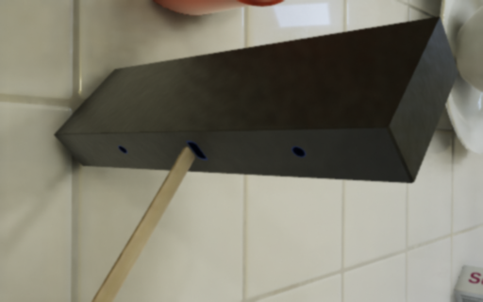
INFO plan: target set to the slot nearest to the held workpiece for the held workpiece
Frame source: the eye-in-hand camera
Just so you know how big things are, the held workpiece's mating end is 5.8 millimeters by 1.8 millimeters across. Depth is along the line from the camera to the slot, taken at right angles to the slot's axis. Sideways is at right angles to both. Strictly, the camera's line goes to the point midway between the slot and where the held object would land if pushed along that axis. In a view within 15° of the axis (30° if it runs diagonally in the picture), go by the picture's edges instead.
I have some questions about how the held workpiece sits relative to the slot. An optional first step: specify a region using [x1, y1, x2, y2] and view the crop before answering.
[120, 110, 220, 210]
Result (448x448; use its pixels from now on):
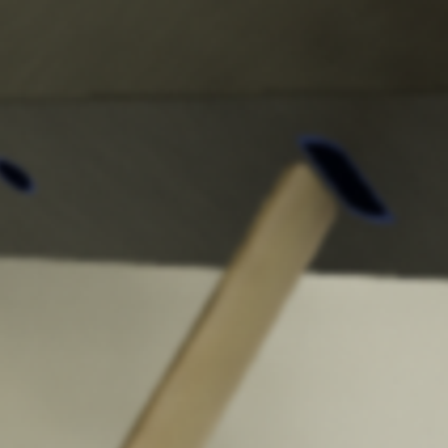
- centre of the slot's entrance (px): [345, 179]
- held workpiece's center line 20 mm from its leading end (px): [180, 398]
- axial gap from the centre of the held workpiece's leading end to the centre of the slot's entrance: 3 mm
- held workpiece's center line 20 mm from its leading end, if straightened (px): [160, 398]
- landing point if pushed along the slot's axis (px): [333, 158]
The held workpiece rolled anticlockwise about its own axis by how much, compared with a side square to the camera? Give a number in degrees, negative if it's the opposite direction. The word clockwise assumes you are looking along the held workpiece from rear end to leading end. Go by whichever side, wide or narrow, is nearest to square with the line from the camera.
-34
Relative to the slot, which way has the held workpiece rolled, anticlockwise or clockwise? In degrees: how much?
anticlockwise, 1°
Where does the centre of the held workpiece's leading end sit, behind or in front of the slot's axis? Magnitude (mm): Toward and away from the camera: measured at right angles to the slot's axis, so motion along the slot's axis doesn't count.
in front, 2 mm
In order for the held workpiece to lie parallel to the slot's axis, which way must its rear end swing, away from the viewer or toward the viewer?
away
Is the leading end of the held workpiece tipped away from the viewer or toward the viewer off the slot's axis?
away
